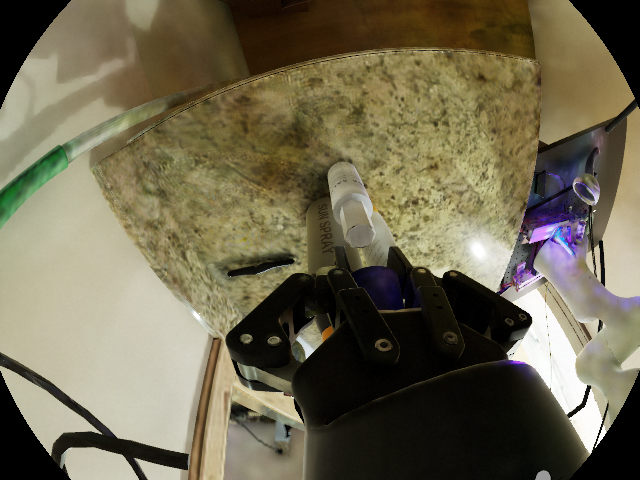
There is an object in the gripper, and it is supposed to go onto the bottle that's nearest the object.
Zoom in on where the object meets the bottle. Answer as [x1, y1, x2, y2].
[330, 190, 480, 340]
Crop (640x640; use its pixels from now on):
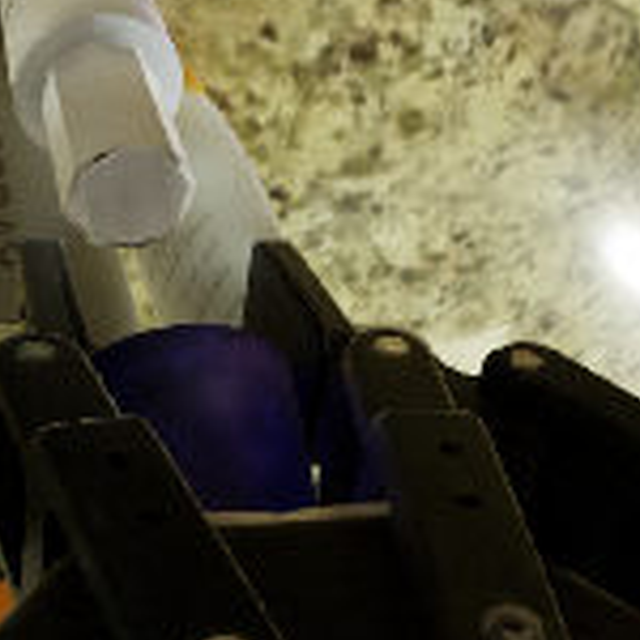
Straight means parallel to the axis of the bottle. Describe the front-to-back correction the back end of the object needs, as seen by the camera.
Leaning toward the camera
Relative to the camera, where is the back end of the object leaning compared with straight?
Away from the camera
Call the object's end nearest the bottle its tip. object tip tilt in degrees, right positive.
4
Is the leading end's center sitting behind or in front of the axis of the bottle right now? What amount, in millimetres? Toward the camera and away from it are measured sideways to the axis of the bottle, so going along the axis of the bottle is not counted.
9.7 mm behind
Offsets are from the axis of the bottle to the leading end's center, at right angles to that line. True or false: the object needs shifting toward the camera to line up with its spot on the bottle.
True
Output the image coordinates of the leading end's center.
[177, 396]
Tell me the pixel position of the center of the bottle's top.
[129, 198]
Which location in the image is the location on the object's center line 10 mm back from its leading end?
[185, 451]
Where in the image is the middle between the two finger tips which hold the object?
[152, 288]
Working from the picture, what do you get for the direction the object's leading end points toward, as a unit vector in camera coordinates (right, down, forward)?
[0.02, -0.68, 0.73]
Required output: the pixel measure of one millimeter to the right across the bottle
5.8
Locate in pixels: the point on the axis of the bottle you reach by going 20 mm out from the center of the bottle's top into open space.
[150, 273]
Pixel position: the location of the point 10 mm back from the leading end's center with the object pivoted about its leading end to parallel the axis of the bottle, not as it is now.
[189, 447]
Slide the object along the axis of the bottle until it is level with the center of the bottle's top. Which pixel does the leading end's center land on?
[136, 240]
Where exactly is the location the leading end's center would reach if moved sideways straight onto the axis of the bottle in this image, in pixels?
[171, 353]
